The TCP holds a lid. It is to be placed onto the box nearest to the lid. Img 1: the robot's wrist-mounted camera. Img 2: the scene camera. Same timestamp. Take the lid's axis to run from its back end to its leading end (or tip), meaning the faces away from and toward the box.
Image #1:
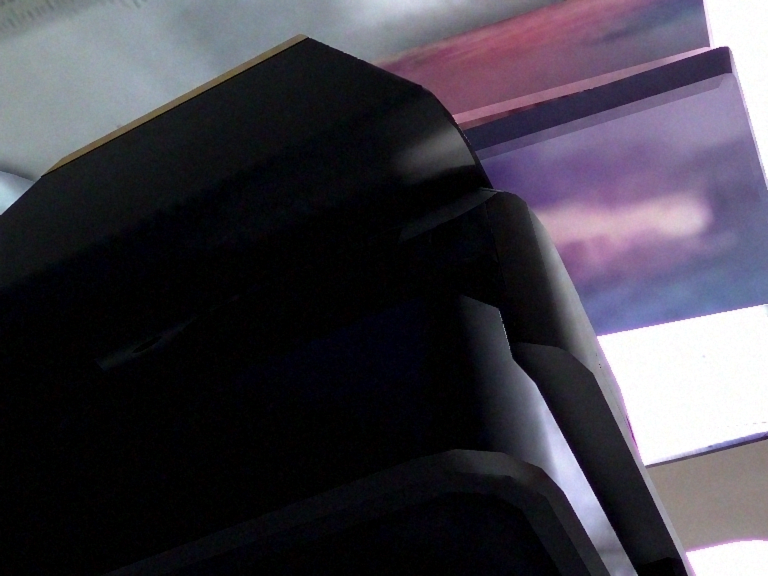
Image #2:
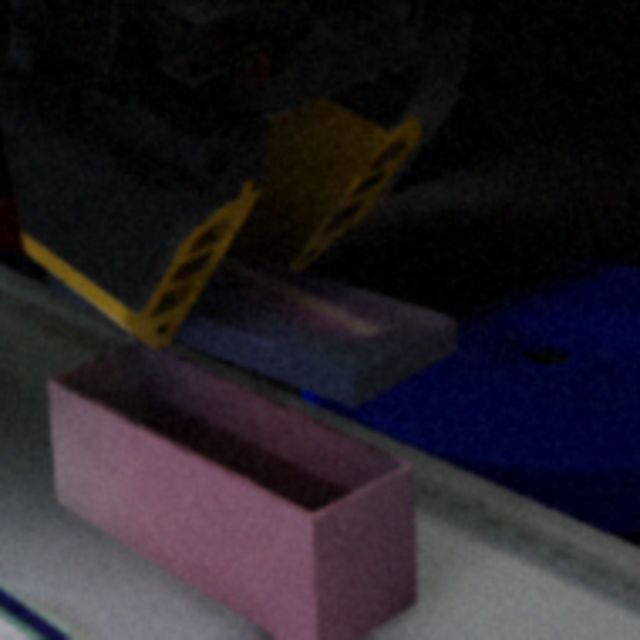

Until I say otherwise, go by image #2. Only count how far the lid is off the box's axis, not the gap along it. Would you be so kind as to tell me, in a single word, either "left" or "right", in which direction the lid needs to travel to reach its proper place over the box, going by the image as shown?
left
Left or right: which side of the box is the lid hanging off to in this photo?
right
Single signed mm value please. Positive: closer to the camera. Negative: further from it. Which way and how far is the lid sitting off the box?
-2.9
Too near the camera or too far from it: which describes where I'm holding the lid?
Too far from it.
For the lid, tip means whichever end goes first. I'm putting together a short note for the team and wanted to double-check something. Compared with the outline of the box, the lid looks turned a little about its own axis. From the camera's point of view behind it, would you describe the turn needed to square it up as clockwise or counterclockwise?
Clockwise
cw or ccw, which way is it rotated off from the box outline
ccw
